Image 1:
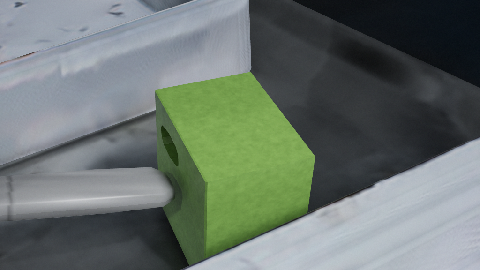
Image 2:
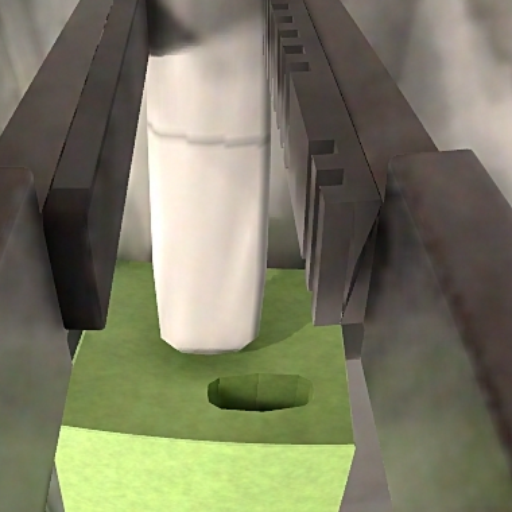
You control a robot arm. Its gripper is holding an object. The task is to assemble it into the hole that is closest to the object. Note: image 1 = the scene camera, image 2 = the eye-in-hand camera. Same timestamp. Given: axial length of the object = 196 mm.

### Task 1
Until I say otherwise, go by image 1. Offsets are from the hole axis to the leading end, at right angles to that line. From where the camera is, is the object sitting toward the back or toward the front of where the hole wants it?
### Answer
front

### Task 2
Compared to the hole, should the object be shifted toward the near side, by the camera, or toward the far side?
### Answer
Toward the far side, 1.6 mm.

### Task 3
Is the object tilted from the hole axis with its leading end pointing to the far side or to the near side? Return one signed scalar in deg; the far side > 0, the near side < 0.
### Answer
8

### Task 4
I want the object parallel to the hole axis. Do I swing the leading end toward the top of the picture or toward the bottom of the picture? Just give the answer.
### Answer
up
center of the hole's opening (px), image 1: [169, 145]
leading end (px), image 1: [171, 185]
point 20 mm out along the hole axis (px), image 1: [117, 156]
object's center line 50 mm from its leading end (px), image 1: [33, 195]
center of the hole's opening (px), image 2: [261, 391]
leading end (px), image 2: [209, 346]
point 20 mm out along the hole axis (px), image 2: [267, 317]
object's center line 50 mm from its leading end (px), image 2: [211, 161]
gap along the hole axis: 3.0 mm
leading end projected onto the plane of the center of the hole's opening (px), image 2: [209, 356]
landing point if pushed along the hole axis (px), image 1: [179, 183]

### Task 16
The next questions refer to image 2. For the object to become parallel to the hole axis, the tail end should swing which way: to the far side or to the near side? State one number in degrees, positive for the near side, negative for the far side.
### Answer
-12

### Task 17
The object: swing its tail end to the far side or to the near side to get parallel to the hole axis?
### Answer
far side
